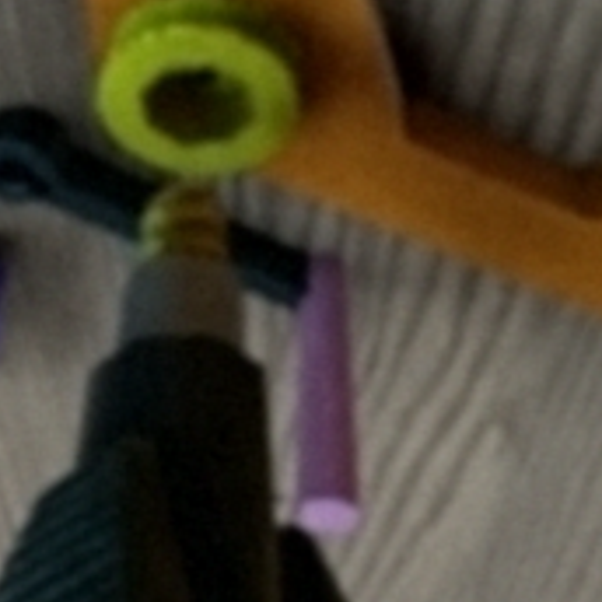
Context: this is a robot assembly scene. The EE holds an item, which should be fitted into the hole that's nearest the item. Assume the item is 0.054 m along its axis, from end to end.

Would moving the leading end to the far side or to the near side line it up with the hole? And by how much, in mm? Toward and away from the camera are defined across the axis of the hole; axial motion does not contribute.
far side, 0.1 mm

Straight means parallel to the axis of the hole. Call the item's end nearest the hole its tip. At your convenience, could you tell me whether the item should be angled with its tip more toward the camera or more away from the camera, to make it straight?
Toward

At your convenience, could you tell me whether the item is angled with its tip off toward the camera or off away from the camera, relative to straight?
Away

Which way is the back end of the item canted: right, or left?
It's canted right.

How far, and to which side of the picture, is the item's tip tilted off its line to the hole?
5° to the left

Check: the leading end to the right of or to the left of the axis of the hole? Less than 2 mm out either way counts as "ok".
ok

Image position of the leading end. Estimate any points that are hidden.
(185, 203)

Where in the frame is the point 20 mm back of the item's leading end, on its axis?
(180, 327)

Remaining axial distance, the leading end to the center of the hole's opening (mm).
19.2 mm

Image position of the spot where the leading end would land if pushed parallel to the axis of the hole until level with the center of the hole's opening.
(199, 108)

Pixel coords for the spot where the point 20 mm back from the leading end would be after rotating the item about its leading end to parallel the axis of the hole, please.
(166, 335)

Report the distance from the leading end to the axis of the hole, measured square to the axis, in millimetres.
0.4 mm
